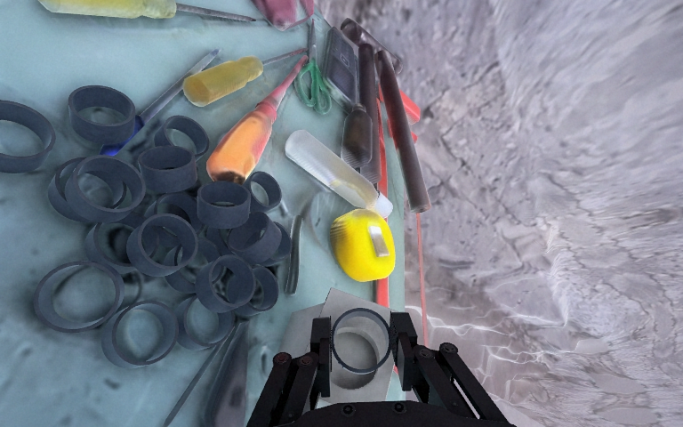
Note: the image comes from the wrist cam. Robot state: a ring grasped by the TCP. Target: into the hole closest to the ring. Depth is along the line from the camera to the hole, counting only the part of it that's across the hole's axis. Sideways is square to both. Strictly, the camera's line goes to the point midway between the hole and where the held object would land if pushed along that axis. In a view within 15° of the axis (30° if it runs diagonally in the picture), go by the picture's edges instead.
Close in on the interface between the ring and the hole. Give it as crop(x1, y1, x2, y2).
crop(290, 270, 430, 410)
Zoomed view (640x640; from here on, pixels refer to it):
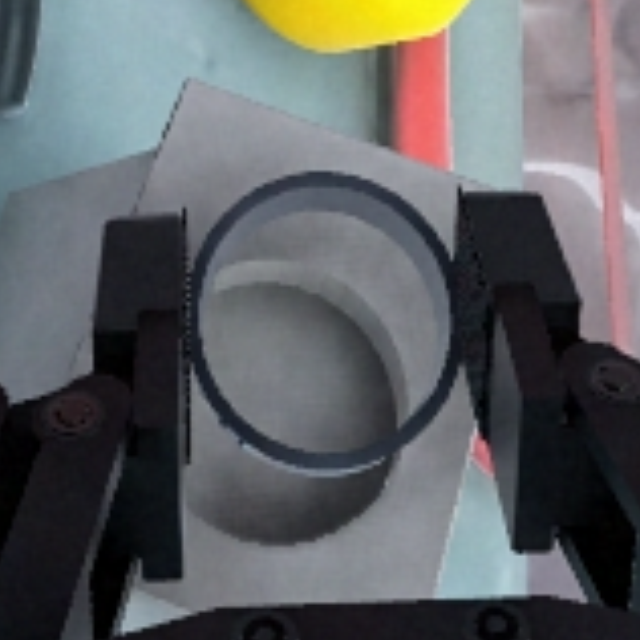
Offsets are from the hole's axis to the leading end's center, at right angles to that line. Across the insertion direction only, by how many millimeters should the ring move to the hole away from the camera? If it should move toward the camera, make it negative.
-4 mm
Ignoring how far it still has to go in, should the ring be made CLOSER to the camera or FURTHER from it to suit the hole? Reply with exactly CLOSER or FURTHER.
CLOSER
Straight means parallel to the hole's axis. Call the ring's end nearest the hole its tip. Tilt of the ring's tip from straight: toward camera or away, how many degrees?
Away, 11.1°
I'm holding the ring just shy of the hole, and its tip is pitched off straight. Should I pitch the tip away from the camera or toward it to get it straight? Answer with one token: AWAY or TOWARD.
TOWARD
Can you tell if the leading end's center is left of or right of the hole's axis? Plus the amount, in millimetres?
2 mm right
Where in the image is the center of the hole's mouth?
[274, 394]
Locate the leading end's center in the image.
[319, 331]
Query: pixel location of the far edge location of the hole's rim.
[319, 269]
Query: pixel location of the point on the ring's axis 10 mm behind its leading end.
[323, 319]
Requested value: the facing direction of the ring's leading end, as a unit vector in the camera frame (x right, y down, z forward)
[0.01, 0.45, 0.89]
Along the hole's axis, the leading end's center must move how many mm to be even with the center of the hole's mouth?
14 mm
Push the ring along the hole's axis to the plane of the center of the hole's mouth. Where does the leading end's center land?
[306, 367]
